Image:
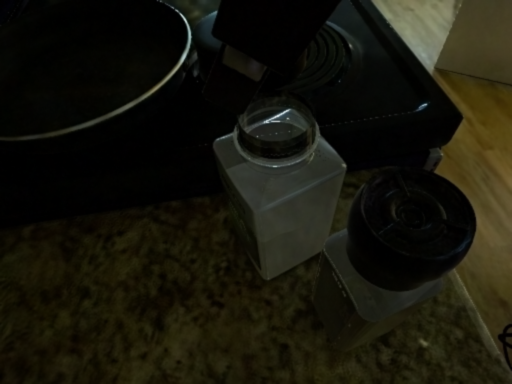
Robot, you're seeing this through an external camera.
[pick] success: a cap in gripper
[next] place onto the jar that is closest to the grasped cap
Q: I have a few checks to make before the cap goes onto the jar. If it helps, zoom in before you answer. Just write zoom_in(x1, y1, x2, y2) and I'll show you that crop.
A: zoom_in(120, 20, 320, 220)
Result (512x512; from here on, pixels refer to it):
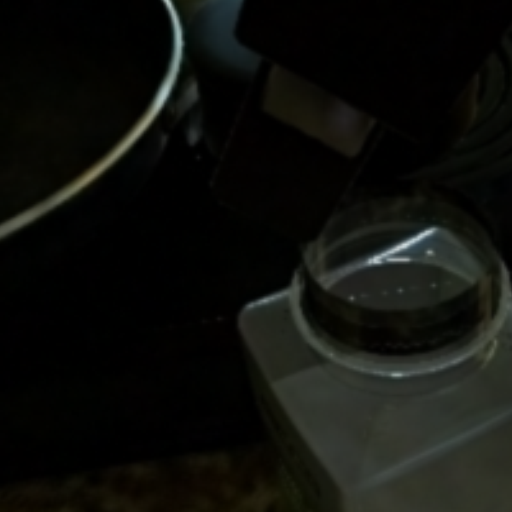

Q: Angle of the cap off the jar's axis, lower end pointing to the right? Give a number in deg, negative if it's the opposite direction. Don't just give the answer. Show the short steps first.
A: Lower end at (338, 113)
10 mm back along its center line: (334, 64)
If it were straight, that would be at (334, 66)
The difference has a component of 0.8 px to the left
At about 5.22 px/mm, that's 0.8 / 5.22 = 0.2 mm
Its top leans asin(0.2 / 10) = 1° that way, so its lower end points to the right
Answer: 1

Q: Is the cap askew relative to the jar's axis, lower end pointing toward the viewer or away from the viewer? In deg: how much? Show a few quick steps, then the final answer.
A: Lower end at (338, 113)
10 mm back along its center line: (334, 64)
If it were straight, that would be at (334, 66)
The difference has a component of 2.1 px away from the viewer
At about 2.87 px/mm, that's 2.1 / 2.87 = 0.7 mm
Its top leans asin(0.7 / 10) = 4° that way, so its lower end points toward the viewer
Answer: 4 degrees toward

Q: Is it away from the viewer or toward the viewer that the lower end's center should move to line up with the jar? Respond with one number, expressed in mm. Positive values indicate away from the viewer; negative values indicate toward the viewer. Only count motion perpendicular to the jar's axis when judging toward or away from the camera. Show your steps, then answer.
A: Lower end at (338, 113), jar at (398, 240)
Gap along the axis ≈ 35.5 mm
Pushed straight on, it lands at (350, 248)
Its miss has a component of 5.1 px toward the viewer
Scale that way ≈ 2.86 px/mm
Offset = 5.1 / 2.86 = 1.8 mm
Answer: 1.8
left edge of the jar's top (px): (295, 247)
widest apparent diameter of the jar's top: 207 px
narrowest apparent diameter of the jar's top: 139 px
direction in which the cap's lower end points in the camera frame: [0.09, 0.63, 0.77]
